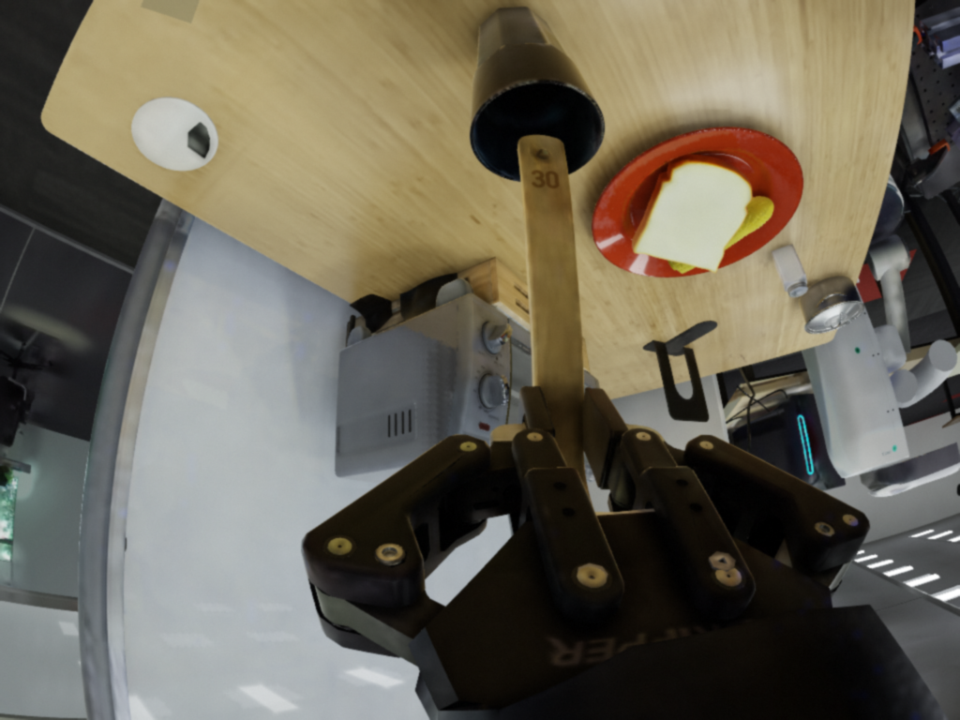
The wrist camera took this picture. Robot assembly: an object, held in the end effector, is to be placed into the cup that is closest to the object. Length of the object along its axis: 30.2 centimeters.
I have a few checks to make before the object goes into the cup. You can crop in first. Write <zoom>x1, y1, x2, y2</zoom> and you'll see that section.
<zoom>430, 30, 690, 290</zoom>
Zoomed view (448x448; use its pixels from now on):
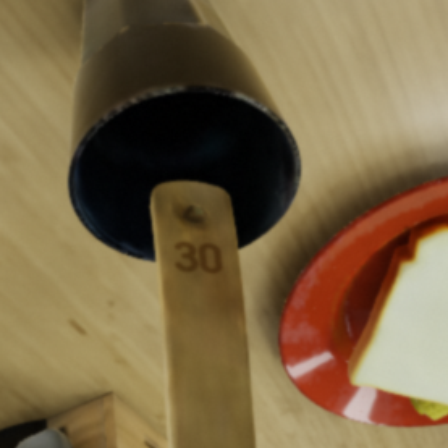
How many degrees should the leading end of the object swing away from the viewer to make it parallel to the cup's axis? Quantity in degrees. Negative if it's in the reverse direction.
+3
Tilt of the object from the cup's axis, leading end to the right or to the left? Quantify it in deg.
5° right
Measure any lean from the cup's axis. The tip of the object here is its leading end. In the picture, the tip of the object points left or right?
right
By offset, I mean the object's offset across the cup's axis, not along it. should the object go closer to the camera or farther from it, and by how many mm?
farther from the camera, 7.0 mm
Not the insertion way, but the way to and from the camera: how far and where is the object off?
7.0 mm too close to the camera
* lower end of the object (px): [187, 188]
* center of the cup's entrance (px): [186, 183]
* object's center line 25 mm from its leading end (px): [193, 245]
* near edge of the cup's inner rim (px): [165, 94]
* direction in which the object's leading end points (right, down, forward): [0.01, -0.94, 0.33]
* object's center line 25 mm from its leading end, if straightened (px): [199, 242]
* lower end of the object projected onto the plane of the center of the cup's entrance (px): [183, 167]
